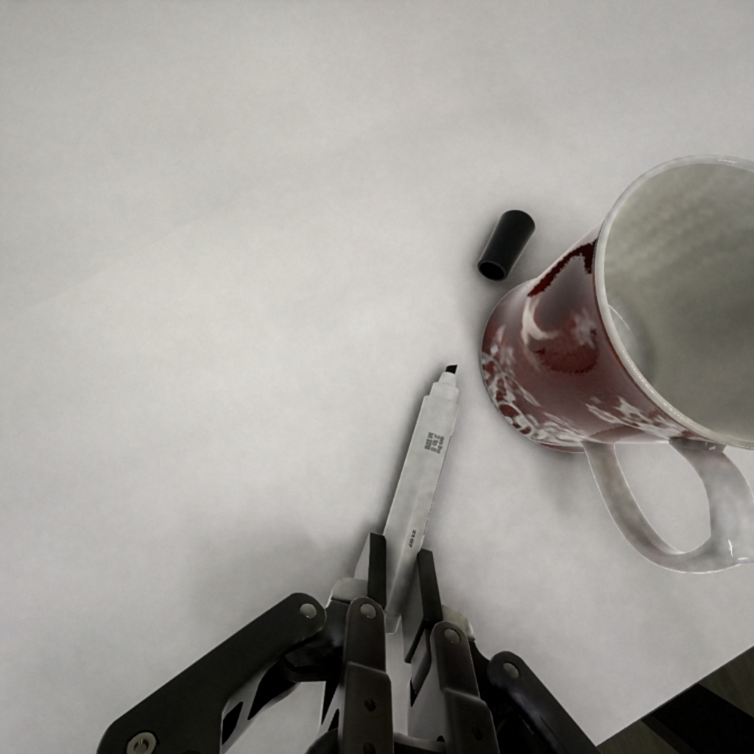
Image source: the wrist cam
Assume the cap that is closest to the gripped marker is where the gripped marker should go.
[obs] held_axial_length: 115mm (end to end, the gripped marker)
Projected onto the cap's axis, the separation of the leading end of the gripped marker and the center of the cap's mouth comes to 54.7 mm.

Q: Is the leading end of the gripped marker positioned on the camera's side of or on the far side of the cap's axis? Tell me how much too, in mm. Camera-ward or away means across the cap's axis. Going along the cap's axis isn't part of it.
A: 2 mm to the camera's side

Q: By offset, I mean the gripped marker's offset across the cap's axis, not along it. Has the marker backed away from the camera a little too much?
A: No

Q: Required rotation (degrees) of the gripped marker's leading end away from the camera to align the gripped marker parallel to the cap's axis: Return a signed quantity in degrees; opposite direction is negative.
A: -0.7

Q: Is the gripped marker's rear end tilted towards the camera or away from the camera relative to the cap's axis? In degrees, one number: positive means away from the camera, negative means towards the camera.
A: -0.7

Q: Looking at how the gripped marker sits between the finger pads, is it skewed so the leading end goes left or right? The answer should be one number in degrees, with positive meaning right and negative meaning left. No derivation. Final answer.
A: 1.3

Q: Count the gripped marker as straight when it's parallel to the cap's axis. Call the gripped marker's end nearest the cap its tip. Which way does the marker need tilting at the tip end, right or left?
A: Right

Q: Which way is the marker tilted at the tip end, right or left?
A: Left

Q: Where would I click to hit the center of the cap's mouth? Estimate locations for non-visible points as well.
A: (491, 270)

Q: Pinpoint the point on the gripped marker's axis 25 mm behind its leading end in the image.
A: (439, 413)

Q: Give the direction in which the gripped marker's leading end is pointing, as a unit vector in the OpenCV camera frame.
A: [0.31, -0.92, 0.25]

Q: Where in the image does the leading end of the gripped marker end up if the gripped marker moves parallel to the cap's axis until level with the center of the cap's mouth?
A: (503, 273)
